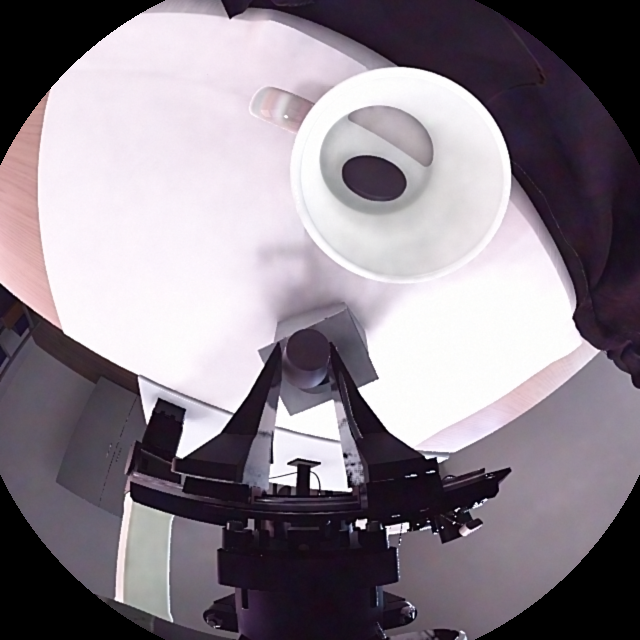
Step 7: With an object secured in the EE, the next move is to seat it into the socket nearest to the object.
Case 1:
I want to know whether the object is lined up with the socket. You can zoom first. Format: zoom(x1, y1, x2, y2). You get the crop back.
zoom(250, 290, 380, 420)
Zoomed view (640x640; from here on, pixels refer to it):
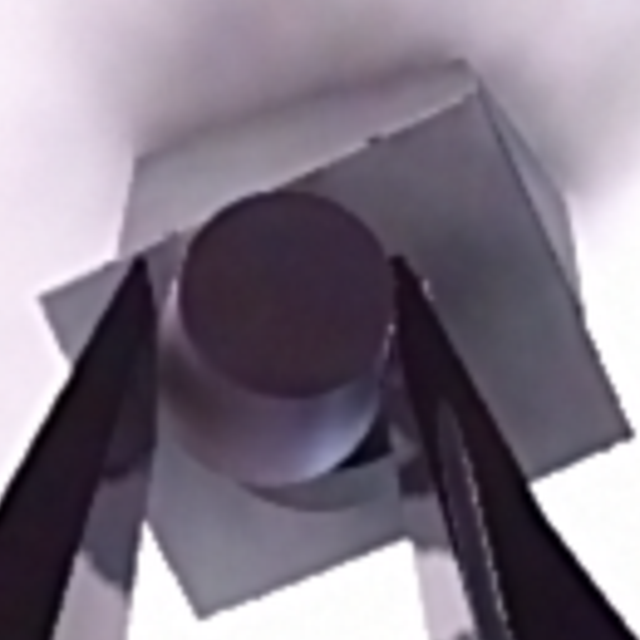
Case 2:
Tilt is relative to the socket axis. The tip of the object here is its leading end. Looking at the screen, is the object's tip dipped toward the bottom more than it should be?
Yes
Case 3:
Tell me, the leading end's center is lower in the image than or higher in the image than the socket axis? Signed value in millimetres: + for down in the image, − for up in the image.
-4.0
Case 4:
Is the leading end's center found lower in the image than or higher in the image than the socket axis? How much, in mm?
Higher, 4.0 mm
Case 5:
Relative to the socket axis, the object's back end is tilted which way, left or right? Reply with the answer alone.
Right
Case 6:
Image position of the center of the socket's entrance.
(314, 389)
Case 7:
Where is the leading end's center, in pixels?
(267, 369)
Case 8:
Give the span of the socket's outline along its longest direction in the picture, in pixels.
258 px
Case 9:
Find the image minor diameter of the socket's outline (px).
248 px
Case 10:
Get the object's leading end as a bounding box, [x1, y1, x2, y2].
[149, 258, 383, 485]
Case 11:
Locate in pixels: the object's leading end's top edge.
(263, 257)
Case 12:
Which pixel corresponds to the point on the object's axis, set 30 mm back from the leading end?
(283, 303)
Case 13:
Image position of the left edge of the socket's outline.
(187, 386)
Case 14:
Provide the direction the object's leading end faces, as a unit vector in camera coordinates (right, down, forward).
[-0.12, 0.40, 0.91]
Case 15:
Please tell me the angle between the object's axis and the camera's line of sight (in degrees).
13.2°
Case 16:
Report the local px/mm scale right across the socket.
7.6
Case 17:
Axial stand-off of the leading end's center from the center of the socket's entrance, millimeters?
Hard to tell from nearly end-on: roughly 0 to 16 mm. A side view would settle it.
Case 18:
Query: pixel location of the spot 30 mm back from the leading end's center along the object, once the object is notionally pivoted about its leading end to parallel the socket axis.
(227, 425)
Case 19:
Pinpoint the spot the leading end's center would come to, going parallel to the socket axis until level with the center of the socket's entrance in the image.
(274, 358)
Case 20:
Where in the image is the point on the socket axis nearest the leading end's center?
(308, 401)
